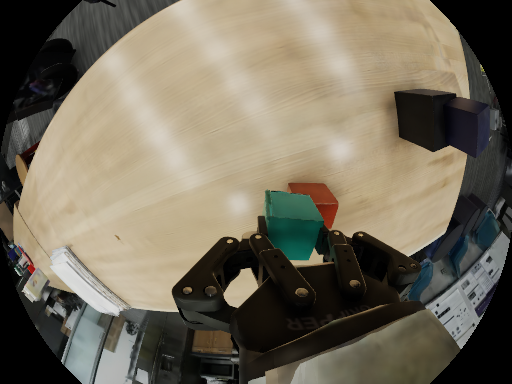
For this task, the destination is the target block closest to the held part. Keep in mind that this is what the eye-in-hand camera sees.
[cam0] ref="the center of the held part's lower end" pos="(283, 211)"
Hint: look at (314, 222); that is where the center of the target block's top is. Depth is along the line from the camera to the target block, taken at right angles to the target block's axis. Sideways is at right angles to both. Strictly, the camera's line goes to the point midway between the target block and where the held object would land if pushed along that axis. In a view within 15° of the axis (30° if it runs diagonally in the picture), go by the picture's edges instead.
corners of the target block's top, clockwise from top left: (295, 203), (340, 203), (328, 237), (289, 239)
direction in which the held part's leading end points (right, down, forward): [-0.02, -0.42, 0.91]
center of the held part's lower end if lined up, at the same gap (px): (315, 224)
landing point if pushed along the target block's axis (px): (283, 210)
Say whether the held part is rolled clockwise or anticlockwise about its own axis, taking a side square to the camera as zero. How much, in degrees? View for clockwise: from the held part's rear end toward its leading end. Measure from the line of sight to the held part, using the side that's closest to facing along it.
26° clockwise
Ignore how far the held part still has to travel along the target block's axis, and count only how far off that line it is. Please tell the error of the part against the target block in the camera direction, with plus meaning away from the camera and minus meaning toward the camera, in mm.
-31 mm
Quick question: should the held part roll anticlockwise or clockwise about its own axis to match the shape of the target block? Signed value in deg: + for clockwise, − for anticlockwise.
-6
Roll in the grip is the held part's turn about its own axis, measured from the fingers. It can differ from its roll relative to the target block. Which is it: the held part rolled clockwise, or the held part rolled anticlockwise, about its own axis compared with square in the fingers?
clockwise
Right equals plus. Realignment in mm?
27 mm
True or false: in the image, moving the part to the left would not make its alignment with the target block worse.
False
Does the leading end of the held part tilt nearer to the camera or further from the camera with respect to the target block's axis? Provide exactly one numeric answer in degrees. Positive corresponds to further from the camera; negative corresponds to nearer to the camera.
+4
